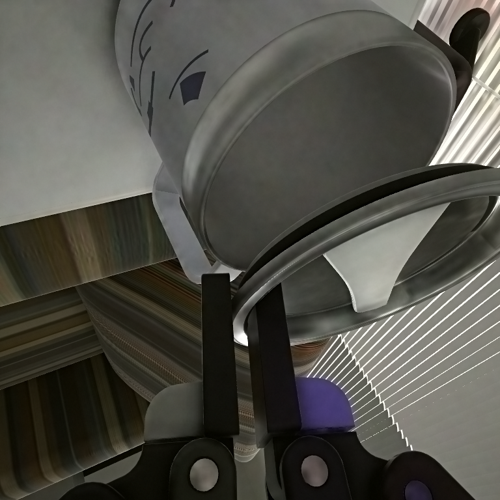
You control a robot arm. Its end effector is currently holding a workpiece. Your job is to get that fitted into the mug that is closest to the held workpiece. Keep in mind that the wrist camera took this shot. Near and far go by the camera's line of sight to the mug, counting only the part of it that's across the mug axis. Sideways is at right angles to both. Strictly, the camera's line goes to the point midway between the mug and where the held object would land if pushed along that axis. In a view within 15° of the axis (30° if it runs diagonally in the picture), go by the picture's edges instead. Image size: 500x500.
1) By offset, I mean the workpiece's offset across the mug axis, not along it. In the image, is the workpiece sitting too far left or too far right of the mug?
Left
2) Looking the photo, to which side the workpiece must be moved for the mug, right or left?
Right
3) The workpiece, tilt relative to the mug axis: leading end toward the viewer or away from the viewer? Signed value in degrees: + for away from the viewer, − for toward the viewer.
0
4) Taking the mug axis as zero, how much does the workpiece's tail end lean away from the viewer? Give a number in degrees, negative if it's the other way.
0
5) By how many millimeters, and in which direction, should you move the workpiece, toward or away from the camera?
6 mm toward the camera
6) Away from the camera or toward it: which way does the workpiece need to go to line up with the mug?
toward
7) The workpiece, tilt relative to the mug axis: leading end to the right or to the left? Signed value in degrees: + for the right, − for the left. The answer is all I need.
10
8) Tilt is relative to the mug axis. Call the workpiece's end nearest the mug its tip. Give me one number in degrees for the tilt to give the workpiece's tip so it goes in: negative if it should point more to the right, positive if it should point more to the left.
+10°
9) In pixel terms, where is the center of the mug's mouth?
(332, 184)
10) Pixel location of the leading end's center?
(364, 255)
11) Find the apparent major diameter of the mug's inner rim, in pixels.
292
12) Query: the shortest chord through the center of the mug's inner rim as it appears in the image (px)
155
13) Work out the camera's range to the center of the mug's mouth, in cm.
12.7 cm
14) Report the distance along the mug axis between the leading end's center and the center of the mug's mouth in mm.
23 mm
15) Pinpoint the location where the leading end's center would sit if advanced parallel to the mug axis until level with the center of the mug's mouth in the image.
(324, 203)
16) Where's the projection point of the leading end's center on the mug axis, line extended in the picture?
(375, 237)
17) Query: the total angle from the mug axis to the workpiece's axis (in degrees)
10
